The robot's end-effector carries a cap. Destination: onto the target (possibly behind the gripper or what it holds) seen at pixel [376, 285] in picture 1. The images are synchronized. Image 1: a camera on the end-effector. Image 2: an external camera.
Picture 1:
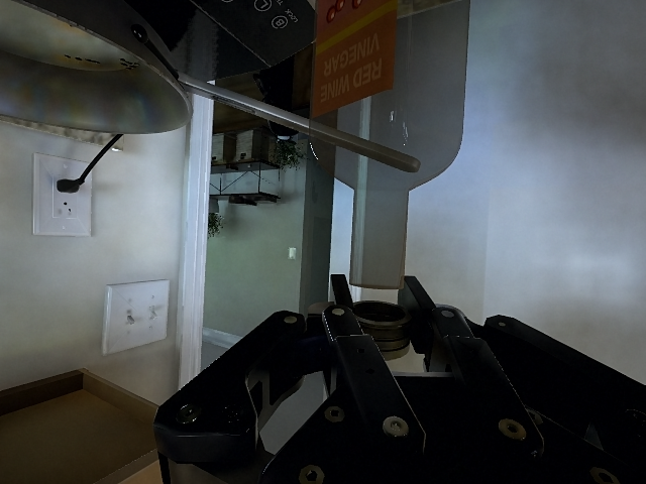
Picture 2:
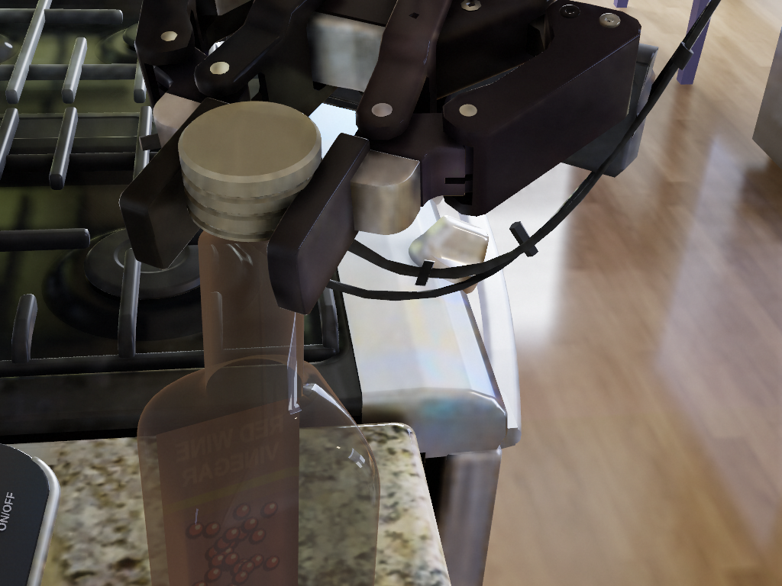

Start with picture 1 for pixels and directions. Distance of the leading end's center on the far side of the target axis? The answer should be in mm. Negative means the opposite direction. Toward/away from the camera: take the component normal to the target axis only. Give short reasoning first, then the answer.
Picture 1: leading end at [378, 311], target at [376, 285]
Picture 2: leading end at [255, 199], target at [251, 241]
Let g be the gap along the axis, d the offset away from picture 1's camera, and s the offset to the right in picture 1
s ≈ 1.6 mm
In picture 1 it looks 11.9 mm out along the axis: 0.99 g - 0.13 d = 11.9
In picture 2 it looks 9.5 mm out along the axis: 0.86 g - 0.49 d - 0.16 s = 9.5
Solving: g = 12.2 mm, d = 1.5 mm
Answer: 1.5

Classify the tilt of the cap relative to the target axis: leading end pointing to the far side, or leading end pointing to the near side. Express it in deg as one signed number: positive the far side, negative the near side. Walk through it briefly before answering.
Leading end at [378, 311]
10 mm back along its center line: [376, 331]
If it were straight, that would be at [377, 332]
The difference has a component of 0.9 px to the far side
At about 0.58 px/mm, that's 0.9 / 0.58 = 1.6 mm
Its rear end leans asin(1.6 / 10) = 9° that way, so its leading end points to the near side
Answer: -9
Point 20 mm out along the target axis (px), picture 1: [373, 328]
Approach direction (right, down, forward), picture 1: [0.05, -1.00, -0.01]
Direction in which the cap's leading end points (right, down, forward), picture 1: [0.04, -0.99, -0.16]
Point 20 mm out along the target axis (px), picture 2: [250, 164]
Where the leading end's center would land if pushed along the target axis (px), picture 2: [256, 245]
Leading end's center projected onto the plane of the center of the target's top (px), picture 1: [379, 285]
